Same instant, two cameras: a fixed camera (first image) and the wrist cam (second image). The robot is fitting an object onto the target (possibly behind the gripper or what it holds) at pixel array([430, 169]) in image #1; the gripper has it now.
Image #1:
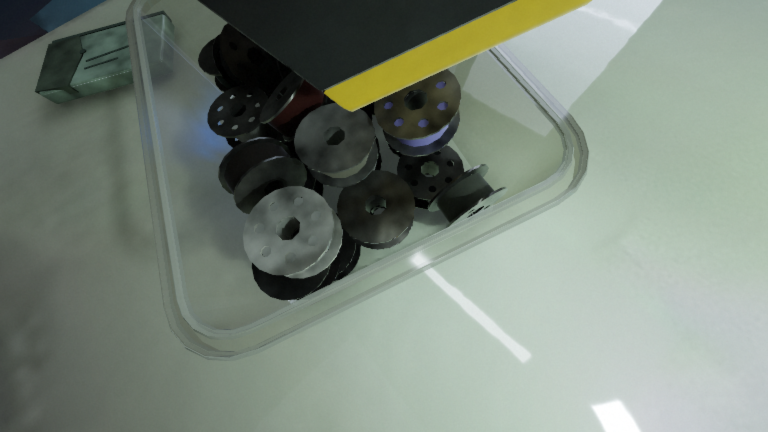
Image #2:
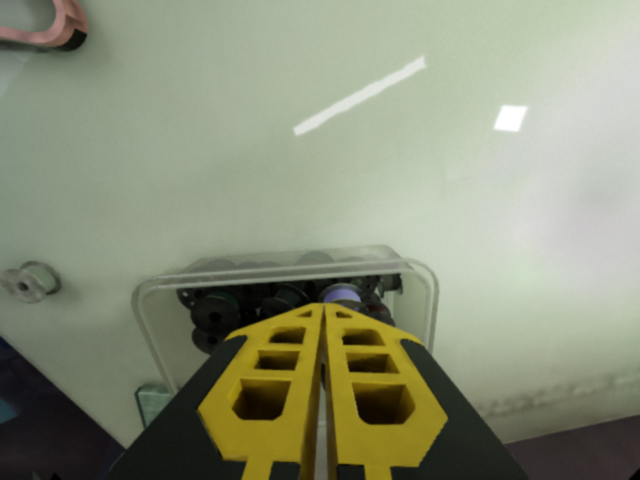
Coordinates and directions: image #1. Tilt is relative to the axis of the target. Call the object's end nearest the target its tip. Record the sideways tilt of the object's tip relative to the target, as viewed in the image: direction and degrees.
Right, 9.5°
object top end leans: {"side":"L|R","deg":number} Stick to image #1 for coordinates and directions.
{"side":"L","deg":9.5}
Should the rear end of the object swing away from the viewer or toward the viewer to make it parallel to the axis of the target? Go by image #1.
away
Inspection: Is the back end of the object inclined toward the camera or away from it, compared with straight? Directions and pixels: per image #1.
The back end is inclined 5.9° toward the camera.
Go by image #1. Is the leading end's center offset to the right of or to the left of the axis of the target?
left
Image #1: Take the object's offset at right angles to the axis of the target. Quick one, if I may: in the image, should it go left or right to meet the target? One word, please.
right
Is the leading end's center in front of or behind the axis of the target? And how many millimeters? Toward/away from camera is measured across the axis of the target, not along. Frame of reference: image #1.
behind, 6.4 mm
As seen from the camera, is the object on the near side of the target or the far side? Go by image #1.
far
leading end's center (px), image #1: [419, 121]
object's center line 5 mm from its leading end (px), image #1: [417, 109]
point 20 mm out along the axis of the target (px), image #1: [438, 126]
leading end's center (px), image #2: [341, 301]
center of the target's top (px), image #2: [355, 283]
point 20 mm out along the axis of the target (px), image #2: [362, 308]
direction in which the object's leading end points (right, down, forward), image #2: [0.00, -0.53, 0.85]
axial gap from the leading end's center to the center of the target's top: 13.6 mm
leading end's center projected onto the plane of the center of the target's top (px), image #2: [339, 284]
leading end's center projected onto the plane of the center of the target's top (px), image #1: [417, 150]
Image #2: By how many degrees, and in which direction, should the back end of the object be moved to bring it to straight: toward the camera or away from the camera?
11.0°, toward the camera
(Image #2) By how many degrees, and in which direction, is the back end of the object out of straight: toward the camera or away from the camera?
11.0°, away from the camera
